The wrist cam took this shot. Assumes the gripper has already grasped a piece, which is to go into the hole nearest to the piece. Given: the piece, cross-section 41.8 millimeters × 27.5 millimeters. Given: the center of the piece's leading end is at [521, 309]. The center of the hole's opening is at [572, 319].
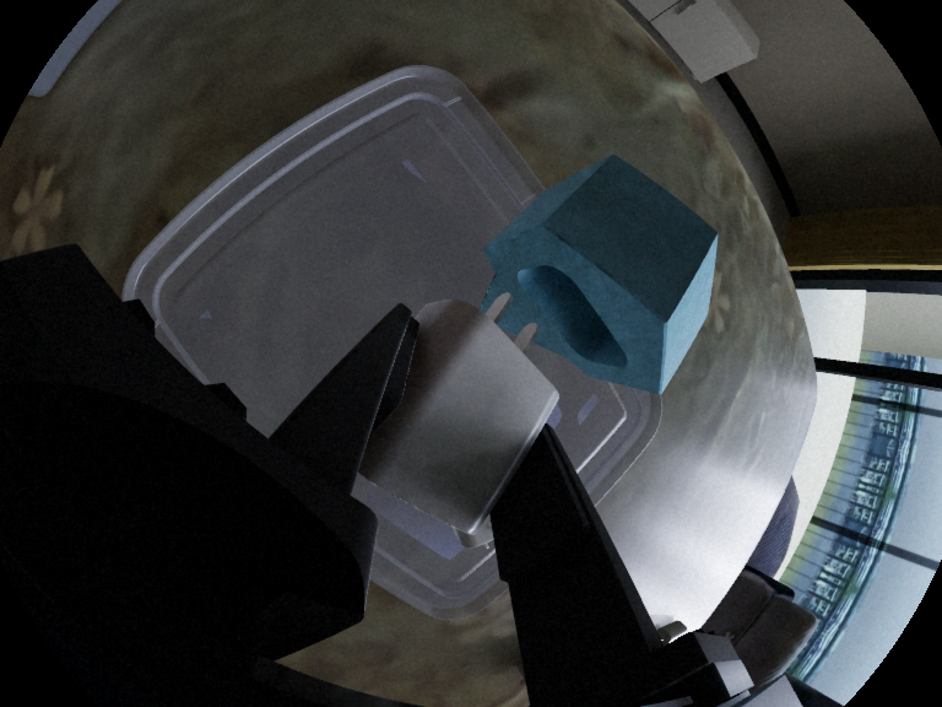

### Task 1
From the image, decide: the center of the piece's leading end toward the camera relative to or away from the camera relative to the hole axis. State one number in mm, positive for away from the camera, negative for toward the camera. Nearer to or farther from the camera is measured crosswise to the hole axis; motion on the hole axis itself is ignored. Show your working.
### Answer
Leading end at [521, 309], hole at [572, 319]
Gap along the axis ≈ 12.8 mm
Pushed straight in, it lands at [548, 279]
Its miss has a component of 14.5 px toward the camera
Scale that way ≈ 1.4 px/mm
Offset = 14.5 / 1.4 = 10.4 mm
So: -10.4
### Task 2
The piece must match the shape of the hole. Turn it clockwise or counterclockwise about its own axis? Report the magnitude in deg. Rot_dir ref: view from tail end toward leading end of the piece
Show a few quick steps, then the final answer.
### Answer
Across its leading end, its midline runs from [506, 292] to [535, 325]
Matched to the hole, that would run from [505, 292] to [537, 325]
So it's rolled about 7° clockwise
So: Counterclockwise, 7 deg
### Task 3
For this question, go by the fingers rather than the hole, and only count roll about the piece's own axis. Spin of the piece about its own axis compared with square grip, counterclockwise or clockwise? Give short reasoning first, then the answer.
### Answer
Across its leading end, its midline runs from [506, 292] to [535, 325]
Square in the fingers, that would run from [504, 293] to [538, 325]
So it's rolled about 10° clockwise
So: Clockwise
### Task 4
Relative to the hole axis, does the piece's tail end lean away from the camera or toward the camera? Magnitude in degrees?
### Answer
Toward, 7 deg
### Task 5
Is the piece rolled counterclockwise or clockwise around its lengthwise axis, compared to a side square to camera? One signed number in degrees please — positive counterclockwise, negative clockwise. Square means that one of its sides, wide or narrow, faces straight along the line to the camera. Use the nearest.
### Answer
-31
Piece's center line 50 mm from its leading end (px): [419, 462]
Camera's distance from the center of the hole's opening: 11.5 cm
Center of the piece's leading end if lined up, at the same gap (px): [548, 348]
